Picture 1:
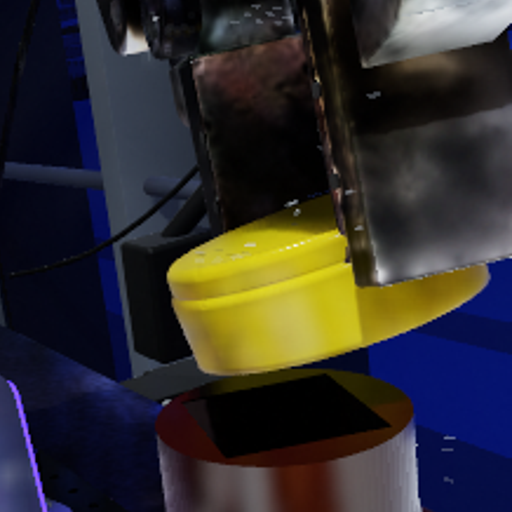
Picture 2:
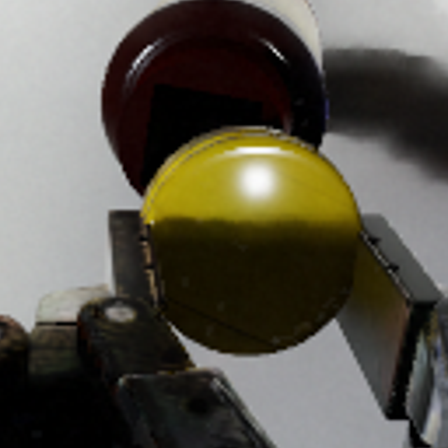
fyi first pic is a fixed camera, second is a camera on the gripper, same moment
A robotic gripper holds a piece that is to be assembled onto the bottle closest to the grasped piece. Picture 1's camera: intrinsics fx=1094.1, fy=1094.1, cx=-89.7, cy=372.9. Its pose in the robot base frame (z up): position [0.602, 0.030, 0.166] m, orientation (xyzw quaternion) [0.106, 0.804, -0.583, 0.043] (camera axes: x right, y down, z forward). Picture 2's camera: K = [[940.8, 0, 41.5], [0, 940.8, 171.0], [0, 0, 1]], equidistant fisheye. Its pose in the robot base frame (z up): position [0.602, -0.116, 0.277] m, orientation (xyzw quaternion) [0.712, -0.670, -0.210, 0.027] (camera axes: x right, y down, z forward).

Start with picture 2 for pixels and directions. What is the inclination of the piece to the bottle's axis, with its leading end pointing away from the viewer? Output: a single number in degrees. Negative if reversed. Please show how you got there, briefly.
Leading end at (243,231)
10 mm back along its center line: (251,244)
If it were straight, that would be at (239,252)
The difference has a component of 10.1 px toward the viewer
At about 5.16 px/mm, that's 10.1 / 5.16 = 2.0 mm
Its rear end leans asin(2.0 / 10) = 12° that way, so its leading end points away from the viewer
=> +12
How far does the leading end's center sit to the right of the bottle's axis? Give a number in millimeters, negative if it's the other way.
+12.1
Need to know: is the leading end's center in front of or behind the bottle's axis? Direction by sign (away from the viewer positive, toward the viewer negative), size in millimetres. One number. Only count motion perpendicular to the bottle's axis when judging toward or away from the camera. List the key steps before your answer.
Picture 2: leading end at (243,231), bottle at (200,144)
Picture 1: leading end at (336,319), bottle at (279,413)
Let g be the gap along the axis, d the offset away from picture 2's camera, and s the offset to the right in picture 2
s ≈ 12.1 mm
In picture 2 it looks 12.4 mm out along the axis: 0.31 g + 0.94 d - 0.1 s = 12.4
In picture 1 it looks 12.7 mm out along the axis: 0.92 g + 0.09 d + 0.38 s = 12.7
Solving: g = 7.6 mm, d = 12.0 mm
=> +12.0
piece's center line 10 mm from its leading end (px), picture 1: (313,253)
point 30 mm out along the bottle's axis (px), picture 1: (258,193)
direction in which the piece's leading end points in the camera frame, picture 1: [0.37, 0.92, 0.13]
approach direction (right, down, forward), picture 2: [0.26, -0.32, 0.91]
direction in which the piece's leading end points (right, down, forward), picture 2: [0.07, -0.17, 0.98]
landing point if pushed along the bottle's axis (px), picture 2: (246,216)
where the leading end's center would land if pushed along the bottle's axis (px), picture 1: (339,368)
